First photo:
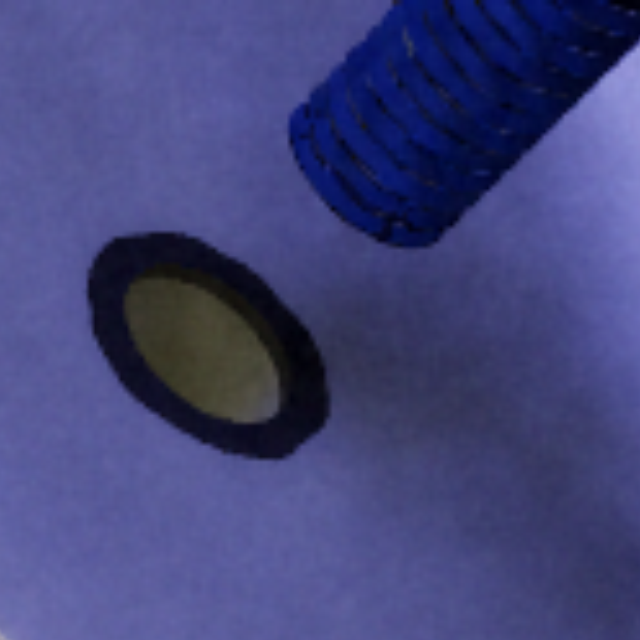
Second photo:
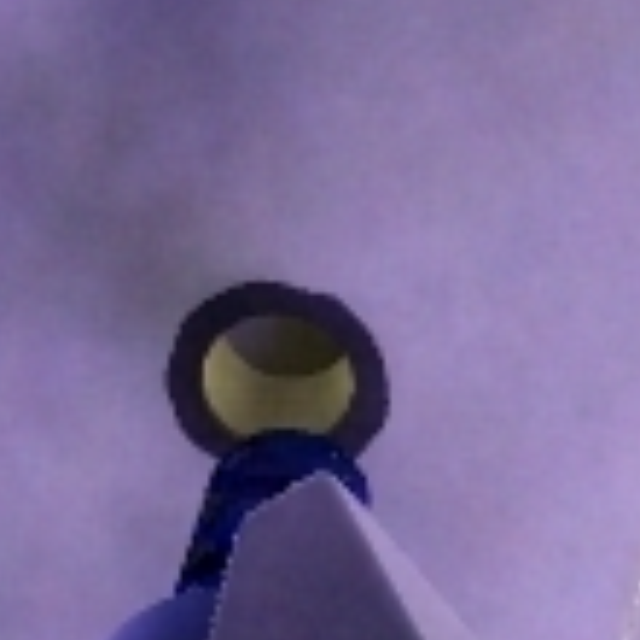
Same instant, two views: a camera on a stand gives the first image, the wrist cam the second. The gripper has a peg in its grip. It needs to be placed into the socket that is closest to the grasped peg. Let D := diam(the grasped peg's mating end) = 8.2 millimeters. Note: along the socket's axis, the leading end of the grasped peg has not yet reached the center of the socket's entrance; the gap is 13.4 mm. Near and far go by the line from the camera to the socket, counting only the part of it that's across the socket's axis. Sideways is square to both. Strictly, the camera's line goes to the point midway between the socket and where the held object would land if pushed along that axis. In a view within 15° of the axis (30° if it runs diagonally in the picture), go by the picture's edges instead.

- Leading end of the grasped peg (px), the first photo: (366, 175)
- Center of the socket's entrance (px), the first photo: (208, 343)
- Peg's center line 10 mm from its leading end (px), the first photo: (513, 26)
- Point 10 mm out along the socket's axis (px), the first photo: (329, 202)
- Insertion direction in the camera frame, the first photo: [-0.57, 0.49, 0.66]
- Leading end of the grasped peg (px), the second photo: (289, 498)
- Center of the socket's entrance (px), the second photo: (277, 384)
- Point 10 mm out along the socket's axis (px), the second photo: (262, 469)
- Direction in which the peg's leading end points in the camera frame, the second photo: [0.13, -0.46, 0.88]
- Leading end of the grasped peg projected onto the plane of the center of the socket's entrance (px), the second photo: (305, 381)
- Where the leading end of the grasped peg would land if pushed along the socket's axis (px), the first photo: (201, 365)
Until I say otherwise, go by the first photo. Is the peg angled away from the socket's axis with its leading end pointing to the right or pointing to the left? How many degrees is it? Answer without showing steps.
Left, 3.3°
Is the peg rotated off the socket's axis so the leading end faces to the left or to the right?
Left
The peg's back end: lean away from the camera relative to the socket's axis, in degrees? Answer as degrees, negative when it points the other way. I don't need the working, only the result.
1.9
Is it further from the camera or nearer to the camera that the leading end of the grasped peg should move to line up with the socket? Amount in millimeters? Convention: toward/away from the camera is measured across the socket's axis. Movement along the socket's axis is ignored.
Further, 2 mm
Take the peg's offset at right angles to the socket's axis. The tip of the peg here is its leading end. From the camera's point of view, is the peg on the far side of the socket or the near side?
The near side
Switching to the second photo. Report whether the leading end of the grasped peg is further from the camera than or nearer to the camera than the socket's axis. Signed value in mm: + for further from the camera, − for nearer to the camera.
0
